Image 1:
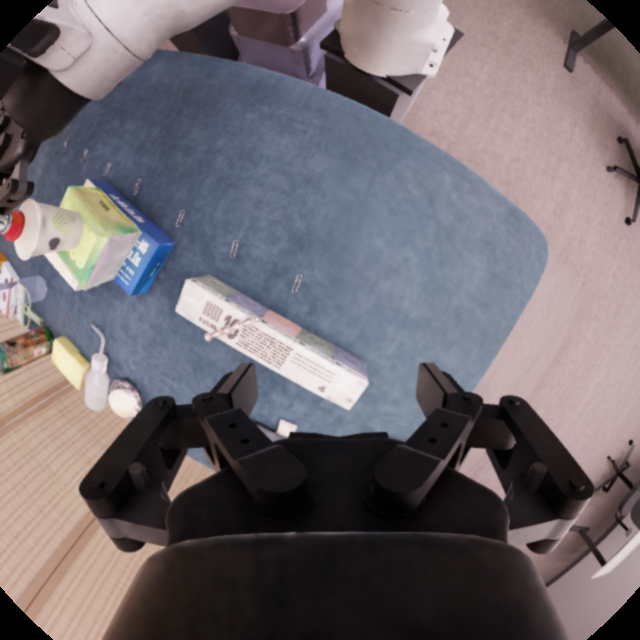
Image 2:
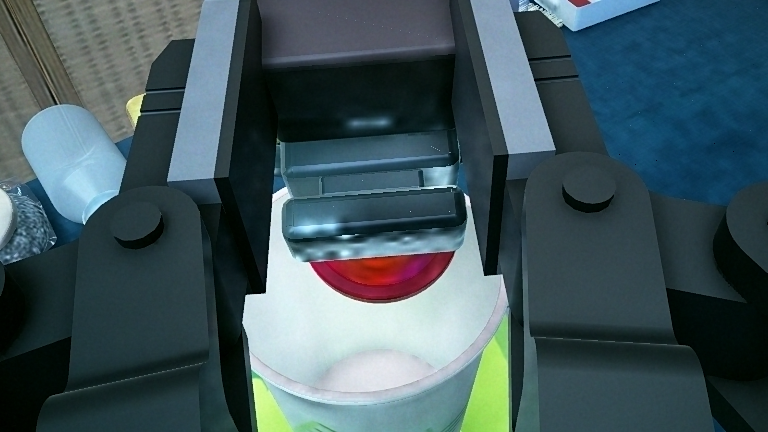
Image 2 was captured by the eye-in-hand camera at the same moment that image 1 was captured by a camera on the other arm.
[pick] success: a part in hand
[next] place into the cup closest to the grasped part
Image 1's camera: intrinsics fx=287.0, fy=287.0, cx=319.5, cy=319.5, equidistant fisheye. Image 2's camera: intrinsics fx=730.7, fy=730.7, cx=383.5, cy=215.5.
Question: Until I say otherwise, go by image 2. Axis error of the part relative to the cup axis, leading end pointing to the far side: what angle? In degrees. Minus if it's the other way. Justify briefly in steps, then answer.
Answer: Leading end at [380, 230]
50 mm back along its center line: [367, 125]
If it were straight, that would be at [360, 56]
The difference has a component of 57.3 px to the near side
At about 3.48 px/mm, that's 57.3 / 3.48 = 16.5 mm
Its tail end leans asin(16.5 / 50) = 19° that way, so its leading end points to the far side
Final answer: 19
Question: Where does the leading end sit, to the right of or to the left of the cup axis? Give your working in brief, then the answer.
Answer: Leading end at [380, 230], cup at [362, 268]
Gap along the axis ≈ 13.5 mm
Pushed straight in, it lands at [384, 265]
Its miss has a component of 22.5 px right
Scale that way ≈ 3.99 px/mm
Offset = 22.5 / 3.99 = 5.6 mm
Final answer: right
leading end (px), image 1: [16, 226]
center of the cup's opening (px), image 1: [25, 229]
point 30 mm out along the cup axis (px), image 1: [6, 230]
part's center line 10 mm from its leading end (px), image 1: [11, 224]
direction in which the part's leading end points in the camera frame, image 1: [-0.24, -0.05, 0.97]
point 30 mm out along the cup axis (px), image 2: [349, 185]
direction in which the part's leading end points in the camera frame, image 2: [0.04, 0.38, 0.92]
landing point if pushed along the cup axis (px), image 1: [24, 226]
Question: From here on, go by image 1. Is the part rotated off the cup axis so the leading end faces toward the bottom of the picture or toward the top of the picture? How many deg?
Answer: down, 13°
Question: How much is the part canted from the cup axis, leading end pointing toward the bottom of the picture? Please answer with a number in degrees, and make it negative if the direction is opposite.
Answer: 13
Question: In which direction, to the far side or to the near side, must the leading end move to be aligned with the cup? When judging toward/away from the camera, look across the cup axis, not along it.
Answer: near side
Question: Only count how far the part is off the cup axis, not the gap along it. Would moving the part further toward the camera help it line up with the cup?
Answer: Yes
